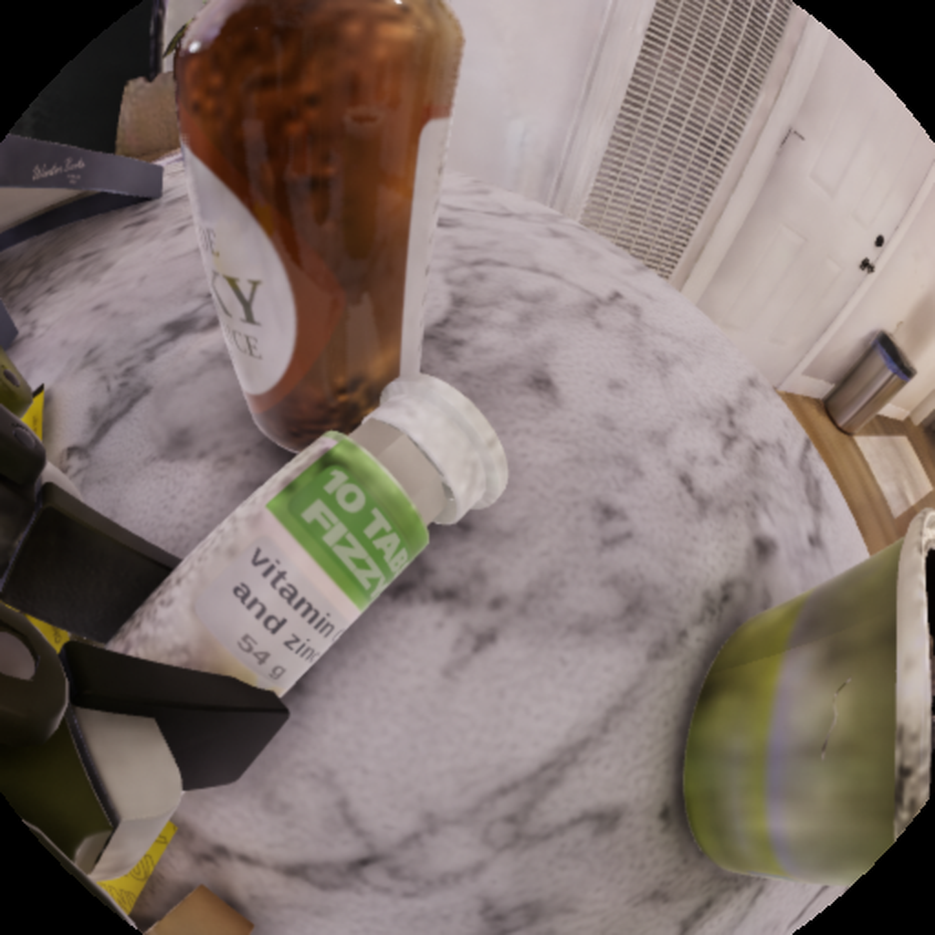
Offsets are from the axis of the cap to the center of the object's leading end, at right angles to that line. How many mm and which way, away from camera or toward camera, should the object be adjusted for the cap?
1.9 mm away from the camera.
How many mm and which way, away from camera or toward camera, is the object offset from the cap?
1.9 mm toward the camera.
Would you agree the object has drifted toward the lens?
Yes
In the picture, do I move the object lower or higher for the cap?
Move it lower in the picture.
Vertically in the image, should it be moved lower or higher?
Lower
